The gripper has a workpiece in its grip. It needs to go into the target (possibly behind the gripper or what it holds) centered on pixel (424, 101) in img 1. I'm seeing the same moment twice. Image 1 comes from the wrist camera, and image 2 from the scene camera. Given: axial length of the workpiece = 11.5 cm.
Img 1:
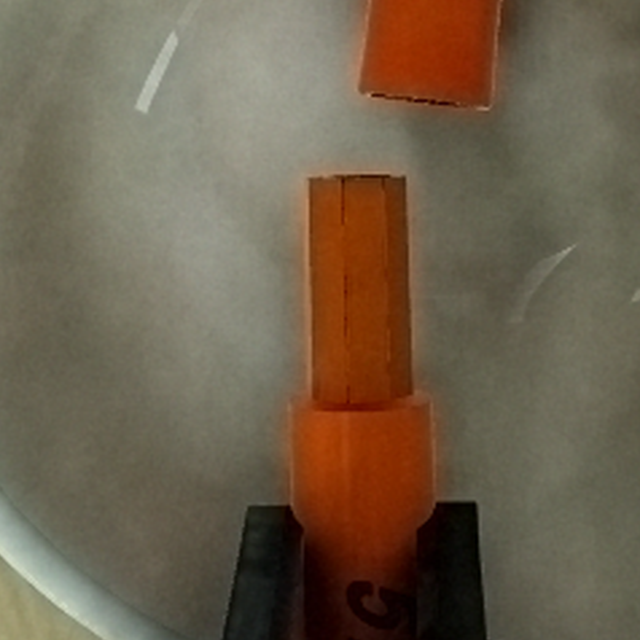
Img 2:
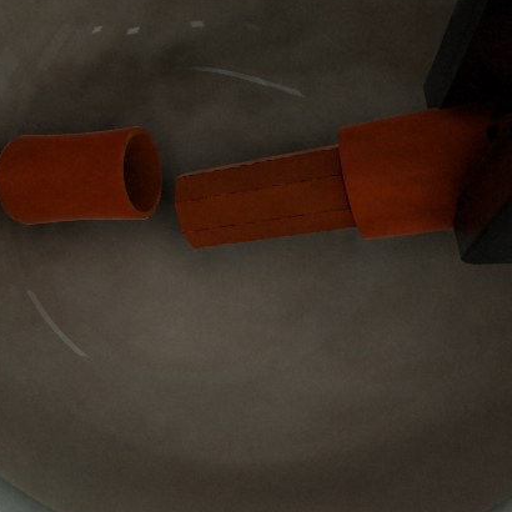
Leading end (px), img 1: x=353, y=176
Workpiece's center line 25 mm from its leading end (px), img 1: x=359, y=381
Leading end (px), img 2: x=189, y=210
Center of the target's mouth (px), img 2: x=142, y=172
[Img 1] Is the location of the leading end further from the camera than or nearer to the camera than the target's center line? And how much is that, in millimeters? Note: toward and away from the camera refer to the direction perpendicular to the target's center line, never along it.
0 mm
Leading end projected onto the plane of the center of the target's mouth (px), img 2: x=135, y=211
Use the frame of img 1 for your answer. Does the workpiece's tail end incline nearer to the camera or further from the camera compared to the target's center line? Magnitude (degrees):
1° further
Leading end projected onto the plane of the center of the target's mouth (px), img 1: x=363, y=93
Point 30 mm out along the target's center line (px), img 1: x=398, y=342
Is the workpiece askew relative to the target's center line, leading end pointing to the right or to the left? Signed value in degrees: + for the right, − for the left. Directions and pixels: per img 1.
-8
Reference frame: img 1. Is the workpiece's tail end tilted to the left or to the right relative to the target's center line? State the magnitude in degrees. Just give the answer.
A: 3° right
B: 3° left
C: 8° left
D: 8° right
D
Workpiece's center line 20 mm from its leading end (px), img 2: x=307, y=190
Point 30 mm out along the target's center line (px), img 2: x=306, y=162
